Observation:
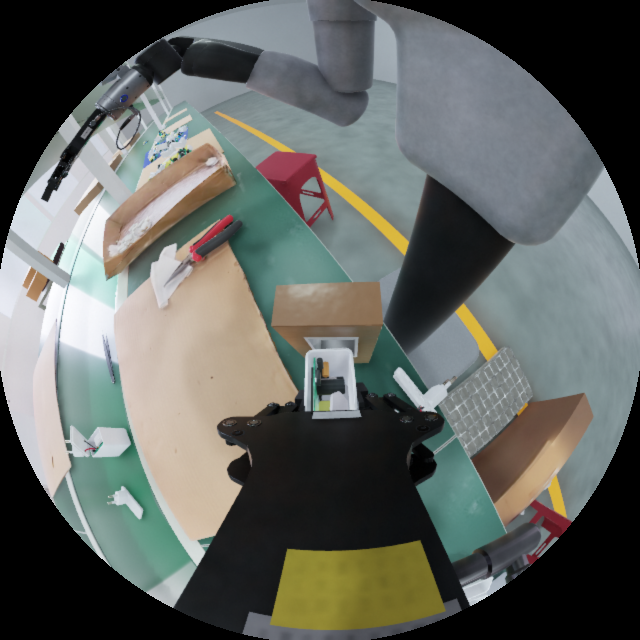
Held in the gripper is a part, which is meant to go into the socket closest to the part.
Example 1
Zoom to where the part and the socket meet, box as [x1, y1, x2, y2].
[270, 340, 370, 440]
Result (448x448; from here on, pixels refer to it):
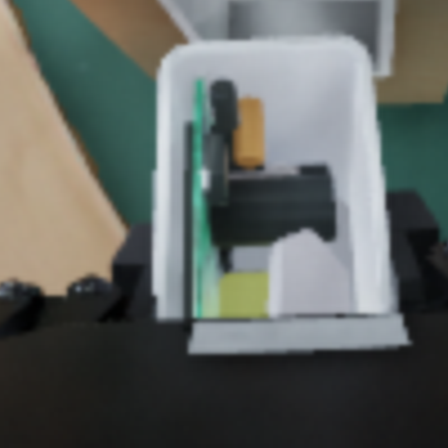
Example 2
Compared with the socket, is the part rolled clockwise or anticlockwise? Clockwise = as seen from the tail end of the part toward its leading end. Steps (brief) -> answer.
Across its leading end, its midline runs from (191, 132) to (353, 123)
Matched to the socket, that would run from (191, 134) to (353, 121)
So it's rolled about 3° clockwise
=> clockwise
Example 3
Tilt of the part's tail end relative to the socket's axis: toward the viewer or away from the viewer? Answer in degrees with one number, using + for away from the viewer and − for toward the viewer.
-20
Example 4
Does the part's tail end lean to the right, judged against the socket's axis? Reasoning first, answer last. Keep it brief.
Leading end at (272, 128)
30 mm back along its center line: (278, 298)
If it were straight, that would be at (266, 308)
The difference has a component of 11.8 px to the right
At about 6.37 px/mm, that's 11.8 / 6.37 = 1.9 mm
Its tail end leans asin(1.9 / 30) = 4° that way, so its leading end points to the left
=> yes
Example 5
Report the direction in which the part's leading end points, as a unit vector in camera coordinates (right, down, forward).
[-0.01, -0.76, 0.65]
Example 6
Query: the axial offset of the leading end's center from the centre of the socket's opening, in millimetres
15.3 mm
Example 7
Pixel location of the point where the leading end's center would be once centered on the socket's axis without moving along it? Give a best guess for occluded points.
(288, 129)
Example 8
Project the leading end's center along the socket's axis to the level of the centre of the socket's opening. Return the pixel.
(274, 39)
